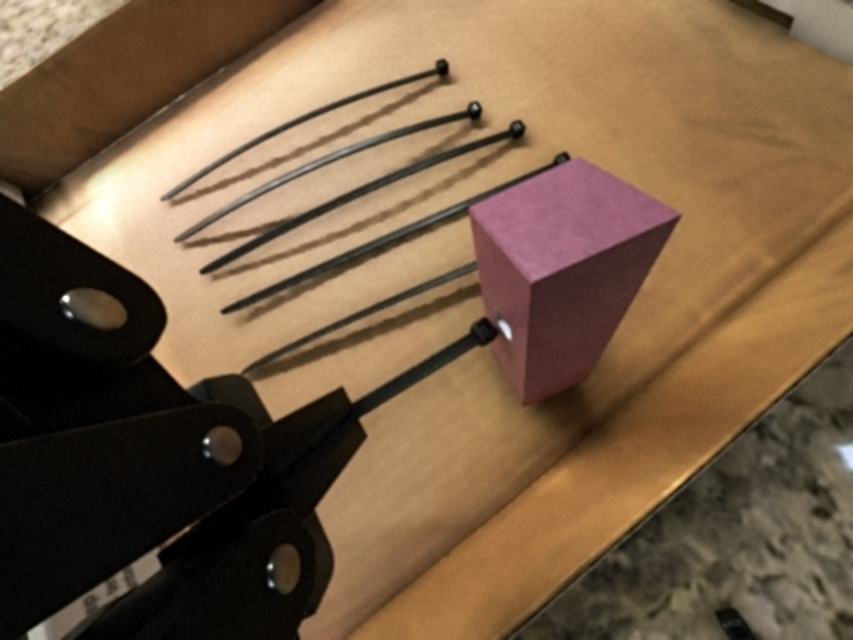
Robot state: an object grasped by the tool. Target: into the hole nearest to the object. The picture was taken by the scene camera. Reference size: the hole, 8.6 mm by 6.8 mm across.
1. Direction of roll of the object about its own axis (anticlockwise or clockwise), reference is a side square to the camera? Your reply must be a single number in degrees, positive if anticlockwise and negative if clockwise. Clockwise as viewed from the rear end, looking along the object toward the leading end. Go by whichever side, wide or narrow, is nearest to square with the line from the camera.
16

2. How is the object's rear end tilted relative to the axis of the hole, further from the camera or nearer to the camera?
Nearer

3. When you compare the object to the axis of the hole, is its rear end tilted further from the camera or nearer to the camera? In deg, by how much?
Nearer, 8°

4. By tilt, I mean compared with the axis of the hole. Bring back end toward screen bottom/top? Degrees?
Toward screen top, 6°

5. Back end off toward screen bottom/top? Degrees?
Toward screen bottom, 6°

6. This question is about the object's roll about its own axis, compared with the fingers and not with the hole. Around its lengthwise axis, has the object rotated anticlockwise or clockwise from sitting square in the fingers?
Anticlockwise

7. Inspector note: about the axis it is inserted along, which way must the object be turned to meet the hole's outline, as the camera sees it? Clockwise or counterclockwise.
counterclockwise

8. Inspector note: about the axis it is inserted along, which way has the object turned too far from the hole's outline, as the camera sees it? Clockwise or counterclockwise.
clockwise

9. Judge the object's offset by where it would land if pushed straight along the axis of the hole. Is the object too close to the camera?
No.

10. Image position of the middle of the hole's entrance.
[503, 324]

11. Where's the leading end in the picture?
[492, 326]

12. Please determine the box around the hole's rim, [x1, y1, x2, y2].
[495, 307, 510, 342]

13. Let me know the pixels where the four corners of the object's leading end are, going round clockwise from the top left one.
[486, 314], [500, 332], [498, 338], [484, 320]

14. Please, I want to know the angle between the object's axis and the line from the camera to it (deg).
71°

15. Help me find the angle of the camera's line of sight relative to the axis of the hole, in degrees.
77°

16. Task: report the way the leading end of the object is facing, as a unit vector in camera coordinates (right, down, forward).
[0.87, -0.48, 0.14]

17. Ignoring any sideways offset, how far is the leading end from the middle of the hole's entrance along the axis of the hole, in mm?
1.5 mm

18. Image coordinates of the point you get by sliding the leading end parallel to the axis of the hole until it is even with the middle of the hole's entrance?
[496, 324]
